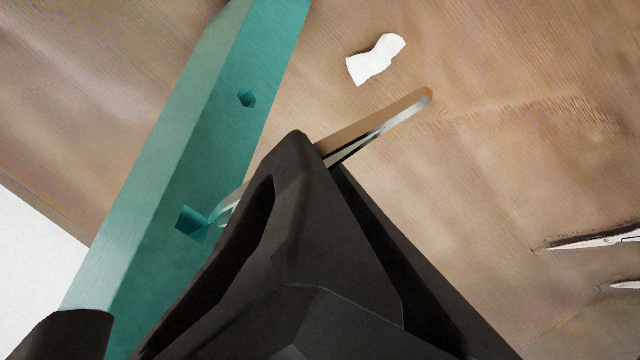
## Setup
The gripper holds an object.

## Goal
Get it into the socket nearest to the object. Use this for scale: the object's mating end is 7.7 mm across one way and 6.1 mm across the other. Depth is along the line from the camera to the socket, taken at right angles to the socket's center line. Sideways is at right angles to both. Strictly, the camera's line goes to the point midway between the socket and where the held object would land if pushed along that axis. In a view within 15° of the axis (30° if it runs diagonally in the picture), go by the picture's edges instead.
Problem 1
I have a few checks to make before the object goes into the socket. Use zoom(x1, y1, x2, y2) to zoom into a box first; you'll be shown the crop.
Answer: zoom(160, 150, 270, 260)
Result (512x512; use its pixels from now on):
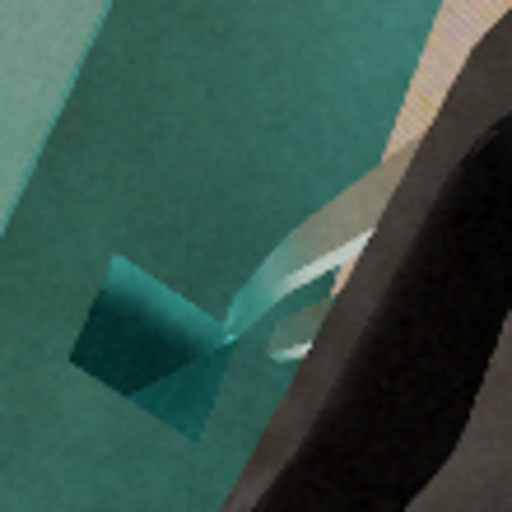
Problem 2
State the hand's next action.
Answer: Twist the object 4° clockwise, as seen from its tail end. Shift the object 2.0 mm toward the top of the picture. Then guide it straight in.
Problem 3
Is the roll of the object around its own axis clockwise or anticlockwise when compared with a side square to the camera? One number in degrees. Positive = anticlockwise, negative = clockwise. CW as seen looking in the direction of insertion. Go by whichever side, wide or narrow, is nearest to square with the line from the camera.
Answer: 36
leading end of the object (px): (257, 329)
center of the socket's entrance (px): (156, 347)
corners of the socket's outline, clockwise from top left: (115, 252), (240, 335), (197, 443), (67, 360)
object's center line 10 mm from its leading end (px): (344, 276)
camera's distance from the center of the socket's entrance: 19.8 cm
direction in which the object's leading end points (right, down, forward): [-0.63, 0.35, 0.69]
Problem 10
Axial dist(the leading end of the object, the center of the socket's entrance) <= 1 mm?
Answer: no
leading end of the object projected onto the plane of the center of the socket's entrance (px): (168, 376)
